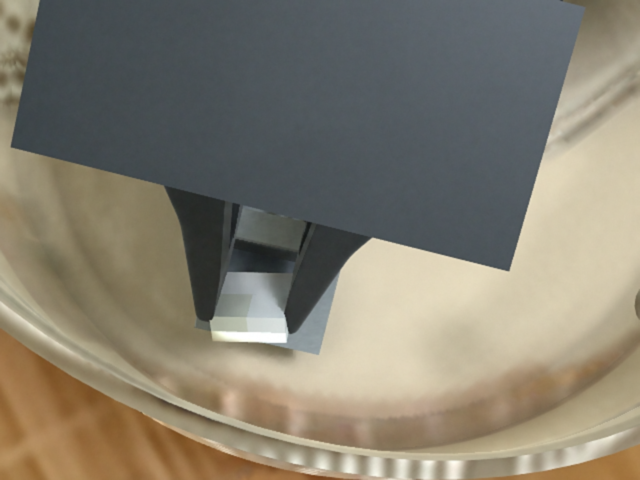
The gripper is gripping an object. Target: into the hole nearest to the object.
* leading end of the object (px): [259, 284]
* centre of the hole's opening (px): [269, 264]
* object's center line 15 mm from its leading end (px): [248, 329]
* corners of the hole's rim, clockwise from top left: [231, 237], [314, 256], [306, 289], [225, 272]
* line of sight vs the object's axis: 38 deg
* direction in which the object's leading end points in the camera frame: [0.11, -0.56, 0.82]
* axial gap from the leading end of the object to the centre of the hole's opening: 17 mm
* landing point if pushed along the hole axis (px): [272, 235]
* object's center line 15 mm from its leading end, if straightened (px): [247, 332]

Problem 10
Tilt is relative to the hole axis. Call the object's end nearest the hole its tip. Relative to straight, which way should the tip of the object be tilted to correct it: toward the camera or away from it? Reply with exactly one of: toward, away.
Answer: toward

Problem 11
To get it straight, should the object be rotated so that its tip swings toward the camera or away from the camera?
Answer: Toward the camera

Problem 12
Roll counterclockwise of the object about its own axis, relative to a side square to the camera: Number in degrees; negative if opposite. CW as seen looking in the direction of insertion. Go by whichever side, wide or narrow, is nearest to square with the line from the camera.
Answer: 17

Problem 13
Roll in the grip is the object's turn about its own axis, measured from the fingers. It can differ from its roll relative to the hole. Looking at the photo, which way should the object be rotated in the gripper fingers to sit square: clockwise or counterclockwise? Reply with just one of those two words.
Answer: clockwise

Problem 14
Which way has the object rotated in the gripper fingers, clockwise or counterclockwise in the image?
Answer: Counterclockwise

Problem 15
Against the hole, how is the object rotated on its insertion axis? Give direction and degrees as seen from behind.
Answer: Anticlockwise 14°

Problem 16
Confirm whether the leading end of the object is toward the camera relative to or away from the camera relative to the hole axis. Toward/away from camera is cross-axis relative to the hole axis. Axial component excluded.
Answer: toward

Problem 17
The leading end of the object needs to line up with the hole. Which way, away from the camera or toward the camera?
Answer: away
